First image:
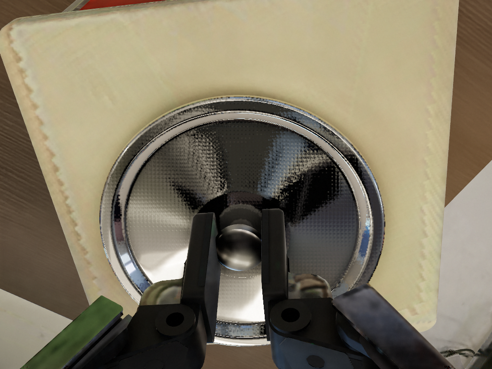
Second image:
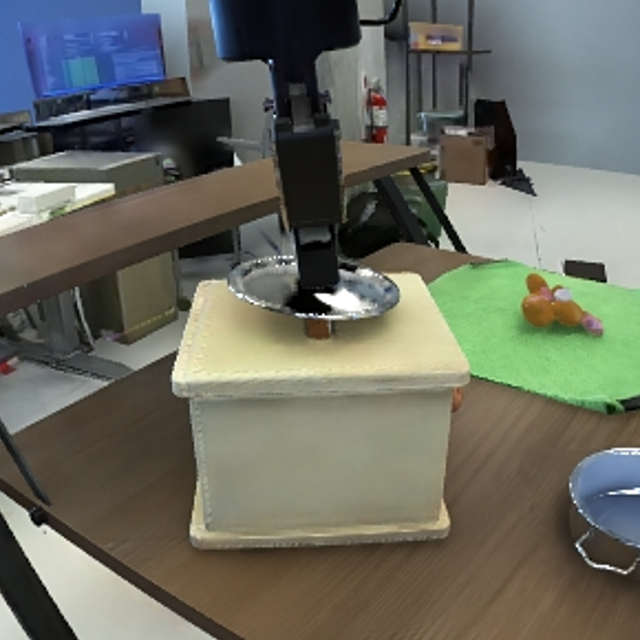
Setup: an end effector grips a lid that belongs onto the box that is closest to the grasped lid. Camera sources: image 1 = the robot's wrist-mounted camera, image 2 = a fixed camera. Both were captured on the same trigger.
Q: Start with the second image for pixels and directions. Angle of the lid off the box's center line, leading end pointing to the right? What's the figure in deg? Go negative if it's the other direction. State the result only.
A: -6
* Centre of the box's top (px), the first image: (245, 202)
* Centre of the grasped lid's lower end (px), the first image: (241, 229)
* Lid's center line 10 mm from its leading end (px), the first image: (239, 244)
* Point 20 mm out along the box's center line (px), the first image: (243, 233)
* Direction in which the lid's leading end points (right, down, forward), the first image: [0.05, -0.42, 0.90]
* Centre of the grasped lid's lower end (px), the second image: (314, 288)
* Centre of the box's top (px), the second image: (315, 317)
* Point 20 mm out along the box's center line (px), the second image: (314, 284)
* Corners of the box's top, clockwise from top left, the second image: (198, 280), (418, 271), (474, 370), (168, 382)
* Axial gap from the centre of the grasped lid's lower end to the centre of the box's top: 17 mm
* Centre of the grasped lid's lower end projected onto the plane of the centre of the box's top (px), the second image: (314, 316)
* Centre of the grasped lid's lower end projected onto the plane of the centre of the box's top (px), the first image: (243, 202)
